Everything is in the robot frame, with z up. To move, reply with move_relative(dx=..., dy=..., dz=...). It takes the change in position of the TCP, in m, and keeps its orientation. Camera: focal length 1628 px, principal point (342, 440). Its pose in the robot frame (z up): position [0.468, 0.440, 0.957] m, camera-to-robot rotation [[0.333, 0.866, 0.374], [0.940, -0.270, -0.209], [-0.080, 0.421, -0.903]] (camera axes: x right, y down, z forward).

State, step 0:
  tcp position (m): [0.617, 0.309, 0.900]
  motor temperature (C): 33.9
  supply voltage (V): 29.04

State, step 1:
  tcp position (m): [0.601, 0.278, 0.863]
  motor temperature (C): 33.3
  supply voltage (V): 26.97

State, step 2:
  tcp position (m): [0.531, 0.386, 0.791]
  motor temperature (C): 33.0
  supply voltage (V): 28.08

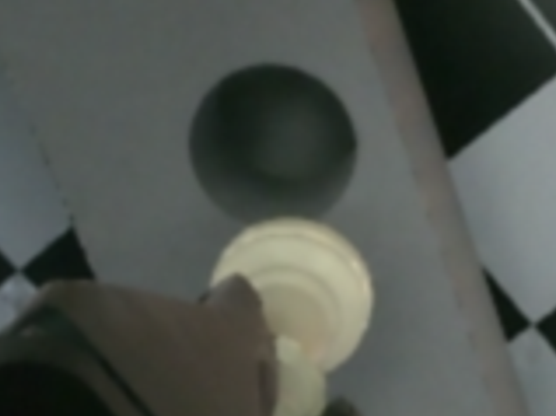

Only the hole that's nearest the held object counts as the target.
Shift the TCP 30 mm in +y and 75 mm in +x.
move_relative(dx=0.075, dy=0.030, dz=0.000)
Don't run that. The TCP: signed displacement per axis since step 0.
[-0.086, 0.077, -0.109]
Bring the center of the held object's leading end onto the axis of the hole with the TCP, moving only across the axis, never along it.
move_relative(dx=-0.011, dy=-0.002, dz=0.000)
